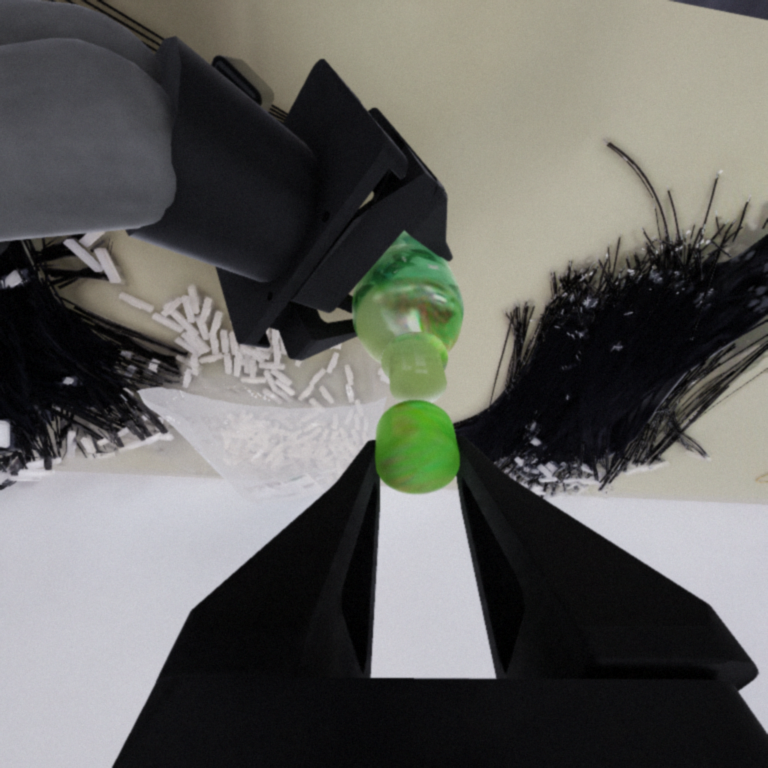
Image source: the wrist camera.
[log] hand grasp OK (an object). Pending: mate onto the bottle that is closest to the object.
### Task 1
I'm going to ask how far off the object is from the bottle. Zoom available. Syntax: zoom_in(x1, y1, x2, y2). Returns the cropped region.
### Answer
zoom_in(330, 310, 530, 510)
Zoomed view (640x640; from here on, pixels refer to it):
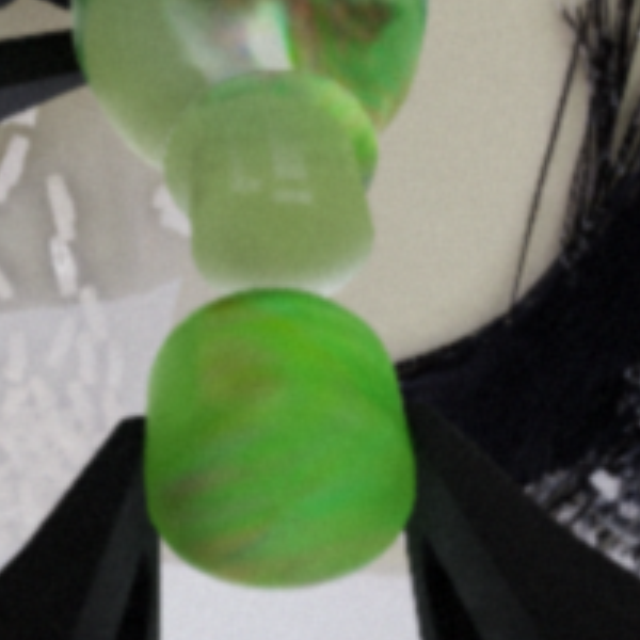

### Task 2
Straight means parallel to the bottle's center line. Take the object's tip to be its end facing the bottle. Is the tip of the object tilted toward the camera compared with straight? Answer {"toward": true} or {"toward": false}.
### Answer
{"toward": false}

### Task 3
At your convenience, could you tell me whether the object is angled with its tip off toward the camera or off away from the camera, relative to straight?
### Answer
Away

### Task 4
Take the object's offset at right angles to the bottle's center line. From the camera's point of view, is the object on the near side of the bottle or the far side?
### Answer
The far side.

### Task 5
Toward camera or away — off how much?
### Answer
6.0 mm away from the camera.
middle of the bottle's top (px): [282, 244]
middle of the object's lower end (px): [270, 387]
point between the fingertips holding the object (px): [275, 449]
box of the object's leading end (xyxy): [148, 285, 393, 478]
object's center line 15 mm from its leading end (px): [277, 474]
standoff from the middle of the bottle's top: 18.9 mm
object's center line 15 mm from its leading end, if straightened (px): [281, 492]
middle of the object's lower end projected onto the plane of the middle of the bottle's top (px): [258, 280]
